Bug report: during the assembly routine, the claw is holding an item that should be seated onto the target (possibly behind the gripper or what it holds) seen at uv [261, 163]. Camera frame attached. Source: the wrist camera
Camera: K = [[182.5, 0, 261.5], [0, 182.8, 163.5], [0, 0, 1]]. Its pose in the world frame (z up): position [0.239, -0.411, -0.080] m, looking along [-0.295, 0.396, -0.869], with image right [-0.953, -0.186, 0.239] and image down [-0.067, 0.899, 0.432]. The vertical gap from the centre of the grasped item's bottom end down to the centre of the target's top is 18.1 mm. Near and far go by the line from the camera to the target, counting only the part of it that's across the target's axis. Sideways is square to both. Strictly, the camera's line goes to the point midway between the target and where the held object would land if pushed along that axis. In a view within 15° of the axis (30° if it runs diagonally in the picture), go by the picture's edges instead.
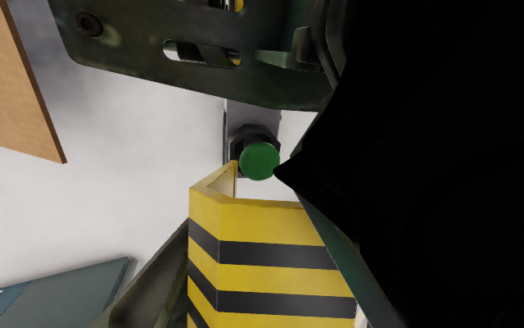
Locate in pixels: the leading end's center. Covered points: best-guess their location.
(270, 196)
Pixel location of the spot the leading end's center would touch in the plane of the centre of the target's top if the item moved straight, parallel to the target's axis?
(263, 183)
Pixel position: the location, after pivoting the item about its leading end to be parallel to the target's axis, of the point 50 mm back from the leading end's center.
(298, 257)
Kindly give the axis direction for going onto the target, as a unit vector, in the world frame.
[0.00, 0.00, -1.00]
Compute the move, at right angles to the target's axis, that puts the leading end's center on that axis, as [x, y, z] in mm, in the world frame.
[5.7, -17.5, 0.0]
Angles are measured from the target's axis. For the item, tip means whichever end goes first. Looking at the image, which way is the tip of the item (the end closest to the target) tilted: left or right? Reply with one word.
right
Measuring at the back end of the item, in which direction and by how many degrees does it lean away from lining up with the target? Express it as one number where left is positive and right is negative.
+4°
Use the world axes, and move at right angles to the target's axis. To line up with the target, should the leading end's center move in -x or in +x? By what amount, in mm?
+x, 6 mm
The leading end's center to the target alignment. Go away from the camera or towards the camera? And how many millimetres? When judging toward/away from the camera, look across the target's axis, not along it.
Towards, 18 mm
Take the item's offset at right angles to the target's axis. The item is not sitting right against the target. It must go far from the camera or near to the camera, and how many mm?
Near to the camera, by 18 mm.
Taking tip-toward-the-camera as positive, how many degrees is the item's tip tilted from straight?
-23 degrees
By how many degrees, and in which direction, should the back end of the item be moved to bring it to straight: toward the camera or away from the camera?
23°, away from the camera
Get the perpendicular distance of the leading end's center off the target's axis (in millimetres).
18 mm
